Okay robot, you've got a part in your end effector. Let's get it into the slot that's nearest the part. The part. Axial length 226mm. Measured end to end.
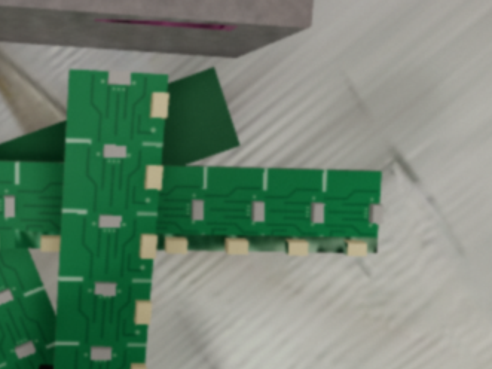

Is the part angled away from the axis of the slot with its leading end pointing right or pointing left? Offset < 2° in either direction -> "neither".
neither

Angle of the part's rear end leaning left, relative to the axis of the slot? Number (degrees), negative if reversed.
0

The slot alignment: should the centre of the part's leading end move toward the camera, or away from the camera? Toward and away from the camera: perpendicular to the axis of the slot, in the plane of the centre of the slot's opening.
toward

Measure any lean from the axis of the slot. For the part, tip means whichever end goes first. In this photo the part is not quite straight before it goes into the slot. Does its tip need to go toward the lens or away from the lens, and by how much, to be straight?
Away from the lens, 4°

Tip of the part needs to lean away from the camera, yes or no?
Yes

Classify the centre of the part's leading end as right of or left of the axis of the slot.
left

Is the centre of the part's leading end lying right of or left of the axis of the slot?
left

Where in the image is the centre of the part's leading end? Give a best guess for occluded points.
(119, 71)

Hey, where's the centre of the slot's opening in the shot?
(165, 23)

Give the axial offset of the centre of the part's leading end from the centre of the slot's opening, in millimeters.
12

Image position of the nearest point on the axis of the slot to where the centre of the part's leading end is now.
(162, 66)

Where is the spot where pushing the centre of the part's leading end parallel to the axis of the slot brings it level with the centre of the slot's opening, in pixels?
(121, 33)
